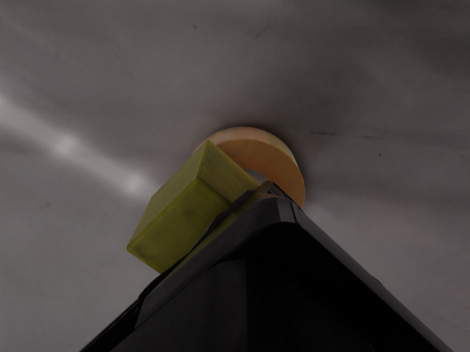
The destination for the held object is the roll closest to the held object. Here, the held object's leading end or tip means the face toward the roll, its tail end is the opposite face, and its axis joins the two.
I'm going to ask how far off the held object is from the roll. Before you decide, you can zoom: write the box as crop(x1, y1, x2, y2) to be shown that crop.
crop(160, 80, 400, 320)
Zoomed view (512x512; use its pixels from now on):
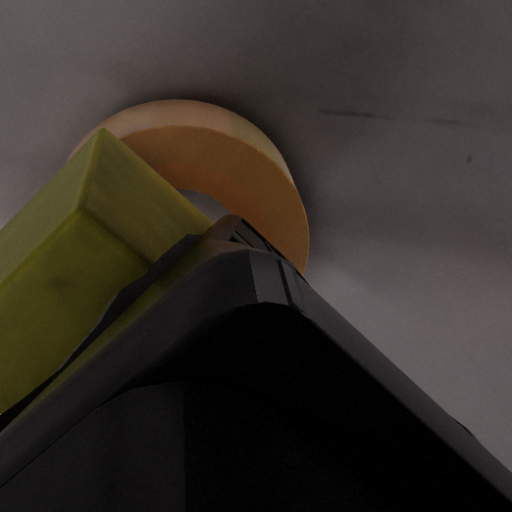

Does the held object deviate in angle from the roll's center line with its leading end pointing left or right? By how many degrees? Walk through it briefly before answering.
Leading end at [173, 300]
10 mm back along its center line: [174, 336]
If it were straight, that would be at [174, 337]
The difference has a component of 0.8 px left
At about 6.59 px/mm, that's 0.8 / 6.59 = 0.1 mm
Its tail end leans asin(0.1 / 10) = 1° that way, so its leading end points right
Final answer: Right, 1 degree

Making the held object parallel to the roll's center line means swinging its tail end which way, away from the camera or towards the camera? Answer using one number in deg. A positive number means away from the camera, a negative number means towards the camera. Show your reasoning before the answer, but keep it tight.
Leading end at [173, 300]
10 mm back along its center line: [174, 336]
If it were straight, that would be at [174, 337]
The difference has a component of 0.8 px towards the camera
At about 5.38 px/mm, that's 0.8 / 5.38 = 0.1 mm
Its tail end leans asin(0.1 / 10) = 1° that way, so its leading end points away from the camera
Final answer: +1

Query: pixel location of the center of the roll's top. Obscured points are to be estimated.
[176, 251]

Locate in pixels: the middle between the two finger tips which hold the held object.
[179, 320]

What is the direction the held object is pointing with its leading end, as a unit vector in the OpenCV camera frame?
[0.01, -0.42, 0.91]

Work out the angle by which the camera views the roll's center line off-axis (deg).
30 degrees

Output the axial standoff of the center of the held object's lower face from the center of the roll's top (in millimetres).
21.4 mm

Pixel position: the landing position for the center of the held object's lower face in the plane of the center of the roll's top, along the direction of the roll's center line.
[171, 238]

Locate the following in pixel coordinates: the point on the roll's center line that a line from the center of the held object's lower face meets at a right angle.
[179, 314]
